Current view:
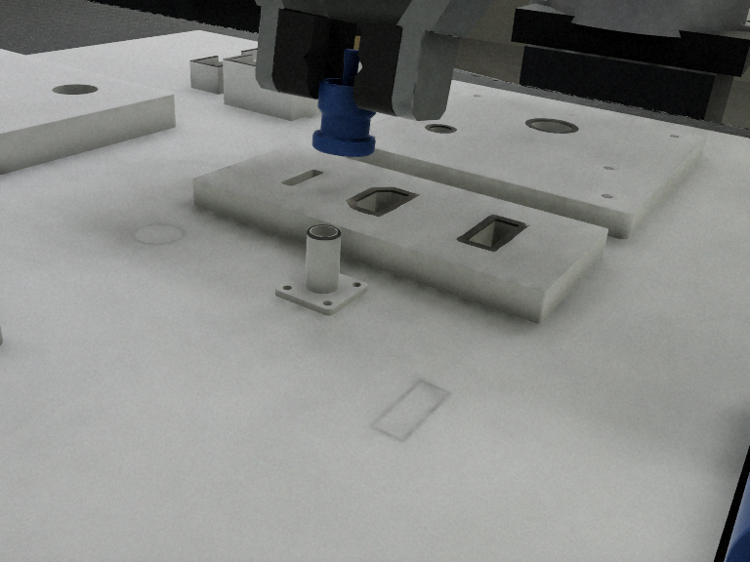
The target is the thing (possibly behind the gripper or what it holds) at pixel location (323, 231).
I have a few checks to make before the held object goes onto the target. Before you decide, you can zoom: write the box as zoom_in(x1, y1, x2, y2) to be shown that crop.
zoom_in(180, 20, 480, 320)
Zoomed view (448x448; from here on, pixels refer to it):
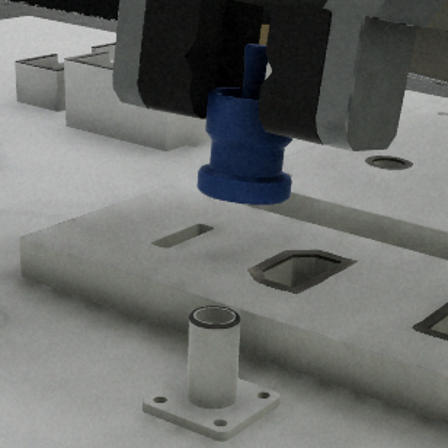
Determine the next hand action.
Tilt the held object's back end 3° left and 5° closer to the camera, pivoting on its bottom. Shift the held object 3.8 mm left and 1.2 mm closer to the camera. Then push it straight on.
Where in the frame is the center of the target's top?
(214, 315)
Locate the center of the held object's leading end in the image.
(243, 193)
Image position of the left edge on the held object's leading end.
(196, 189)
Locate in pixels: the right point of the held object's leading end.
(290, 198)
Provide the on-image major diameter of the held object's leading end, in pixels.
94
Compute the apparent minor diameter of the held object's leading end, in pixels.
20
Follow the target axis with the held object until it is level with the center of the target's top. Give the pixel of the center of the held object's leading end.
(238, 313)
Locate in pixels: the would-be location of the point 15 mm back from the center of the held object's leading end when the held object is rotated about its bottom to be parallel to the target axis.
(247, 96)
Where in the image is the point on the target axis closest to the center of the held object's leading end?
(218, 195)
